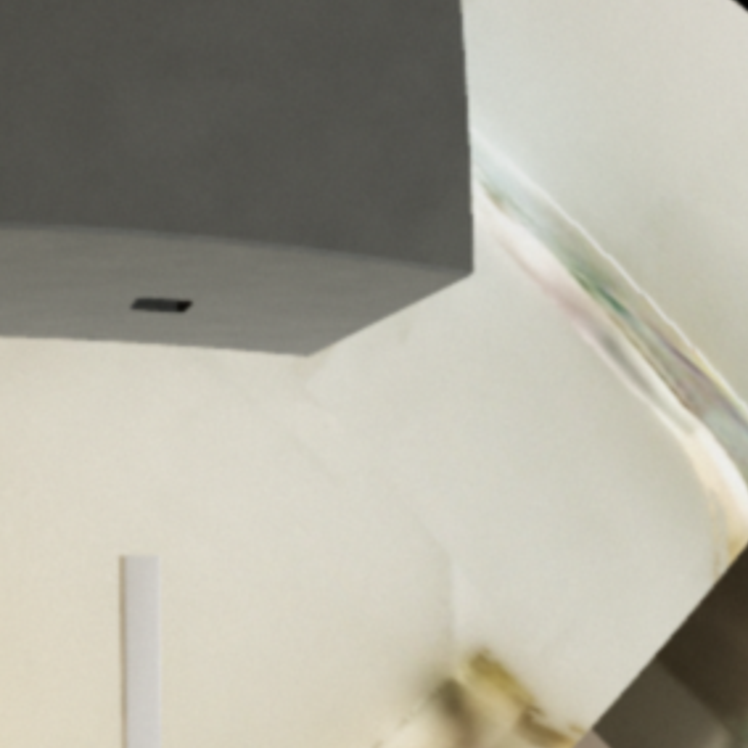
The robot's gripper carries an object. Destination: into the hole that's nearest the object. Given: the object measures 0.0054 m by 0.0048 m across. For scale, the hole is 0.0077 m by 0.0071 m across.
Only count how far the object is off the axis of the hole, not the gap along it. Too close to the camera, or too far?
Too far.

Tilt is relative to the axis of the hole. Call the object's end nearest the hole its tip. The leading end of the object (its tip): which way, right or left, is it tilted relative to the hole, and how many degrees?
Left, 2°

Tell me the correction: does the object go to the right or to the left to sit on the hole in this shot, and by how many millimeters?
To the right, 2 millimeters

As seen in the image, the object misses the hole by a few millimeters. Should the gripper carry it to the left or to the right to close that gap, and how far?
To the right, 2 mm

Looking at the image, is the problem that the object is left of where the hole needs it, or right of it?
It's left of it.
